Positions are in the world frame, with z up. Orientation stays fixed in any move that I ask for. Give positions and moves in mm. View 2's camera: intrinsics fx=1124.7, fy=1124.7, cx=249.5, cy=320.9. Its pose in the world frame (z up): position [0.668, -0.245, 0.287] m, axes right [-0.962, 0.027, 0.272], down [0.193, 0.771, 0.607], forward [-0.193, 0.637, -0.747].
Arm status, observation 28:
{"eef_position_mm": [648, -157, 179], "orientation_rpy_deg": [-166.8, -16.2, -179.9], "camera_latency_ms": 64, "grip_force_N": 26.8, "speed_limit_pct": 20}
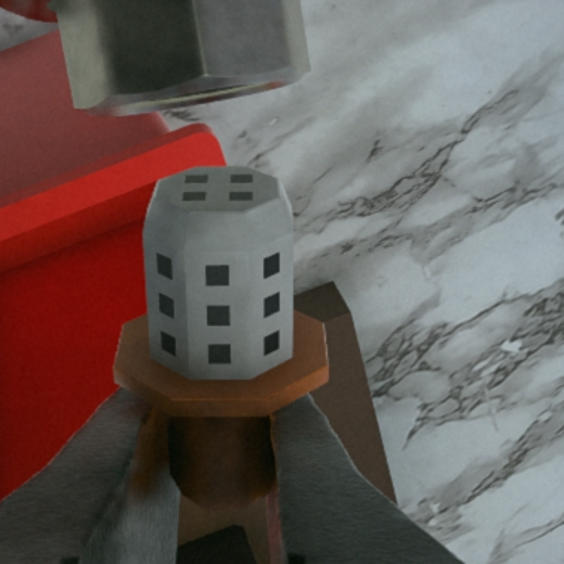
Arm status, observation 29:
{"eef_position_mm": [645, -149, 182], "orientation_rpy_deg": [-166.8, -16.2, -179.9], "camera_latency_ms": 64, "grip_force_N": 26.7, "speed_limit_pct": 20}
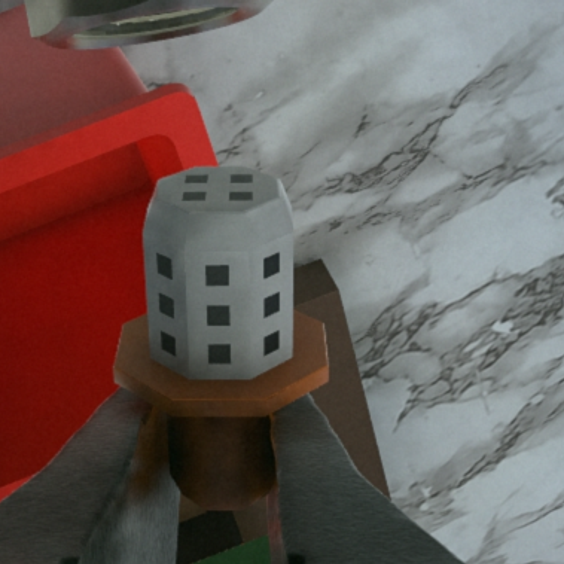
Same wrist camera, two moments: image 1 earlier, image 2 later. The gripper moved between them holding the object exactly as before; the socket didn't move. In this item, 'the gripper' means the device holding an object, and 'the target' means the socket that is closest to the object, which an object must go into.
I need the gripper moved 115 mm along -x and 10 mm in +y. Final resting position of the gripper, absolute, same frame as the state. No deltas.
[530, -139, 182]
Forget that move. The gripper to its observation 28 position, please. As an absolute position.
[648, -157, 179]
